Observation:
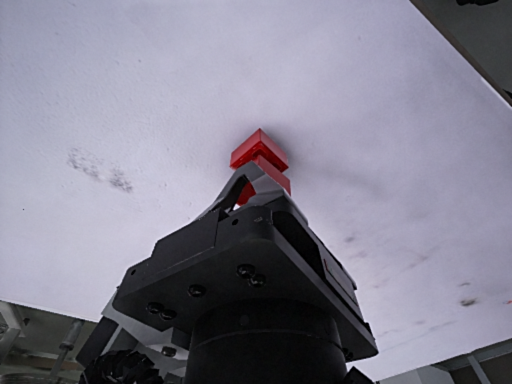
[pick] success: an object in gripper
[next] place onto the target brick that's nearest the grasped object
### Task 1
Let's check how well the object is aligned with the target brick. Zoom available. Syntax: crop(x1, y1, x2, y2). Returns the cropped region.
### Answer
crop(200, 120, 320, 240)
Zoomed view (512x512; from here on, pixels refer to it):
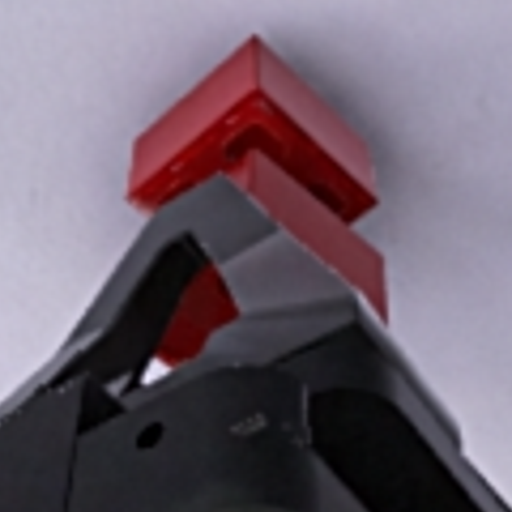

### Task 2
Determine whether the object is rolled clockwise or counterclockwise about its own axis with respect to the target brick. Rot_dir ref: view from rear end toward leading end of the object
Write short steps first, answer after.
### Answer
Across its leading end, its midline runs from x=188, y=202 to x=320, y=305
Matched to the target brick, that would run from x=191, y=199 to x=316, y=307
So it's rolled about 3° counterclockwise
Answer: counterclockwise

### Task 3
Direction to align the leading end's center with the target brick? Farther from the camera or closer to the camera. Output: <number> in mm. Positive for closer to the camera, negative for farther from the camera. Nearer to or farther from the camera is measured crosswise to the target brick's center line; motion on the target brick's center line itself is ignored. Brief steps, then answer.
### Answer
Leading end at x=256, y=255, target brick at x=252, y=207
Gap along the axis ≈ 4.6 mm
Pushed straight on, it lands at x=256, y=239
Its miss has a component of 32.5 px farther from the camera
Scale that way ≈ 4.82 px/mm
Offset = 32.5 / 4.82 = 6.7 mm
Answer: 6.7

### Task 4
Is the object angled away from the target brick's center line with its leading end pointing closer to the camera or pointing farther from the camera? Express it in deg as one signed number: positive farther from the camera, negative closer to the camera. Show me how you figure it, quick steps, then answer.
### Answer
Leading end at x=256, y=255
10 mm back along its center line: x=253, y=294
If it were straight, that would be at x=257, y=292
The difference has a component of 2.1 px farther from the camera
At about 4.82 px/mm, that's 2.1 / 4.82 = 0.4 mm
Its rear end leans asin(0.4 / 10) = 2° that way, so its leading end points closer to the camera
Answer: -2

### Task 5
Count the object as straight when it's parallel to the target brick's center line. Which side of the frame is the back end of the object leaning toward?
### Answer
Left

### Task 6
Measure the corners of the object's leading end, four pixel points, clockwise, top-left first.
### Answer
x=128, y=253, x=254, y=146, x=386, y=257, x=258, y=348

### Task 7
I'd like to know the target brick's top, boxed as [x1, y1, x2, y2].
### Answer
[133, 100, 371, 300]

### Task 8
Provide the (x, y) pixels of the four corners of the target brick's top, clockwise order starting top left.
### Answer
x=133, y=205, x=256, y=100, x=371, y=209, x=249, y=300

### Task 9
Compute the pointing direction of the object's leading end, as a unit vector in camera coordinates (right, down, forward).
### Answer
[0.06, -0.66, 0.74]

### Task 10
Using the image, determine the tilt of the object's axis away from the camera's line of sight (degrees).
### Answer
39°

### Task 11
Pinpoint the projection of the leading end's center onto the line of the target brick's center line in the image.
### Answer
x=253, y=222
